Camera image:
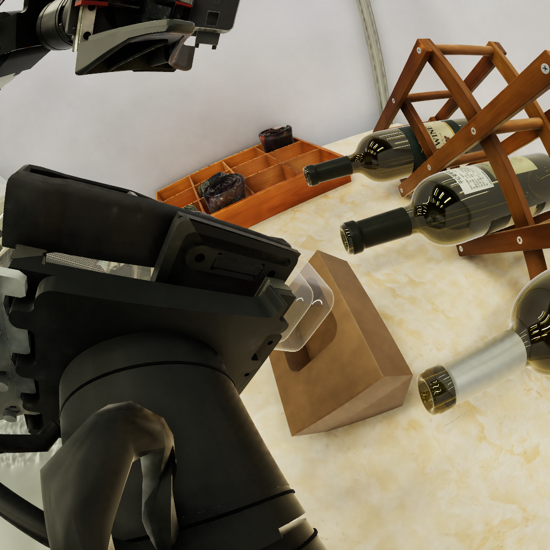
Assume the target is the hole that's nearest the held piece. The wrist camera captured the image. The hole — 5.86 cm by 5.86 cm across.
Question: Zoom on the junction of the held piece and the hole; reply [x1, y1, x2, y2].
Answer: [180, 210, 400, 430]
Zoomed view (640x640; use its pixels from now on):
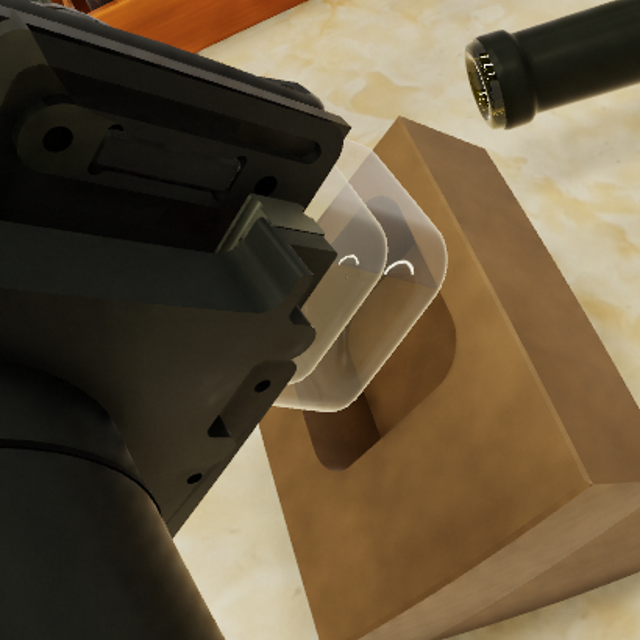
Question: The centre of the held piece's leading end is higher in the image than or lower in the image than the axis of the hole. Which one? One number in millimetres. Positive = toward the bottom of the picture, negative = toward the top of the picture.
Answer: -13.9
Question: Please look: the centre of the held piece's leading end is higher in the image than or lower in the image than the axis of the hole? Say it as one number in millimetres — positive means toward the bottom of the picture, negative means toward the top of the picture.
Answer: -13.9
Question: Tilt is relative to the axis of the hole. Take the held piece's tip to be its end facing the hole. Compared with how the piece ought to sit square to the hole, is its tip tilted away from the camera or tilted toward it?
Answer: Away from the camera
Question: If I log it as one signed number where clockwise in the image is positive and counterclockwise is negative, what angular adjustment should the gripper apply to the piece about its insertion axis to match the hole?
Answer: 10°
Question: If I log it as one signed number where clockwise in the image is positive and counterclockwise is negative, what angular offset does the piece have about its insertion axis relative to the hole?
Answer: -10°
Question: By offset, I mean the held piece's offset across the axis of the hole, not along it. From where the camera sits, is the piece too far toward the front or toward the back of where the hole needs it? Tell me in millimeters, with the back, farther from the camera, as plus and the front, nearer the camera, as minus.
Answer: -1.6 mm
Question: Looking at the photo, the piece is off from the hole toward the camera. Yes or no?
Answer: Yes
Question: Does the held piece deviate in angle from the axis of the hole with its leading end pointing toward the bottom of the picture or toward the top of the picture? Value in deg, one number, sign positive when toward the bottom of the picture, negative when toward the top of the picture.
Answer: 1
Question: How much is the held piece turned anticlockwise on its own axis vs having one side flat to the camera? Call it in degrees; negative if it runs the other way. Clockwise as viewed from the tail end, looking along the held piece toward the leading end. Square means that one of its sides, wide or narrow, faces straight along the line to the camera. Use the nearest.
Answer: -31
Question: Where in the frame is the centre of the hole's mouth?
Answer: (356, 333)
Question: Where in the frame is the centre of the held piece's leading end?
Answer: (354, 277)
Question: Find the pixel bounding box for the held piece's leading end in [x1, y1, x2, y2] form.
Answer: [269, 141, 465, 423]
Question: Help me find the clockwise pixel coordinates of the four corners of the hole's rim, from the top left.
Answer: (384, 177), (470, 356), (325, 487), (272, 315)
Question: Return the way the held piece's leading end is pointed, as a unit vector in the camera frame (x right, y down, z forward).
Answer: [0.80, 0.25, 0.54]
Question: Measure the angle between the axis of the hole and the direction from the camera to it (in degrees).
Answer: 52°
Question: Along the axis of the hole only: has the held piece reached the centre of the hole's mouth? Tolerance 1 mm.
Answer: no
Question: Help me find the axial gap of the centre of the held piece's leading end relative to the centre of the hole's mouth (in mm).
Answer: 5.3 mm
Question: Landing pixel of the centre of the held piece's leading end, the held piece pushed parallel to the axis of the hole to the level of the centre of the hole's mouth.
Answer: (370, 281)
